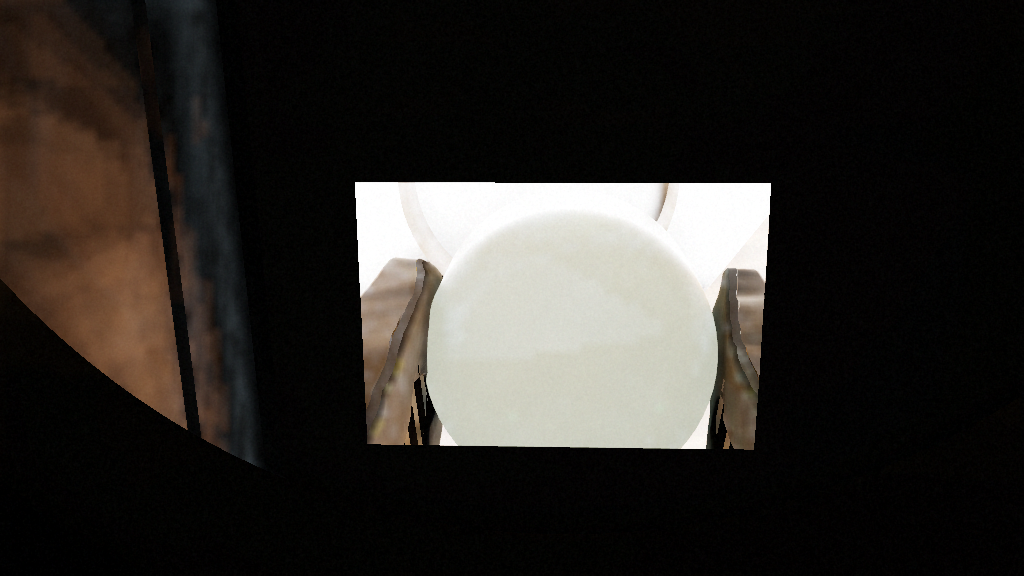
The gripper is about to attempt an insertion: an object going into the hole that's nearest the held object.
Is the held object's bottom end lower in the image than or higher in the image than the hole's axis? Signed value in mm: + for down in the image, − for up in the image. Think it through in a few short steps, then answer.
Leading end at (568, 321), hole at (537, 174)
Gap along the axis ≈ 5.1 mm
Pushed straight in, it lands at (568, 314)
Its miss has a component of 139.7 px down in the image
Scale that way ≈ 7.5 px/mm
Offset = 139.7 / 7.5 = 18.6 mm
Answer: 18.6
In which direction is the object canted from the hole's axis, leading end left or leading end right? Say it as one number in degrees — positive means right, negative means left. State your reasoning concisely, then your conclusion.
Leading end at (568, 321)
20 mm back along its center line: (569, 356)
If it were straight, that would be at (567, 354)
The difference has a component of 2.0 px right
At about 8.94 px/mm, that's 2.0 / 8.94 = 0.2 mm
Its tail end leans asin(0.2 / 20) = 1° that way, so its leading end points left
Answer: -1
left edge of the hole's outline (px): (397, 173)
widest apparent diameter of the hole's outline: 284 px
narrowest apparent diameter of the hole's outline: 281 px
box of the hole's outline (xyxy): [397, 29, 679, 312]
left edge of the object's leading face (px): (437, 320)
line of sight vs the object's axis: 12 deg
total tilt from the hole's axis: 1 deg
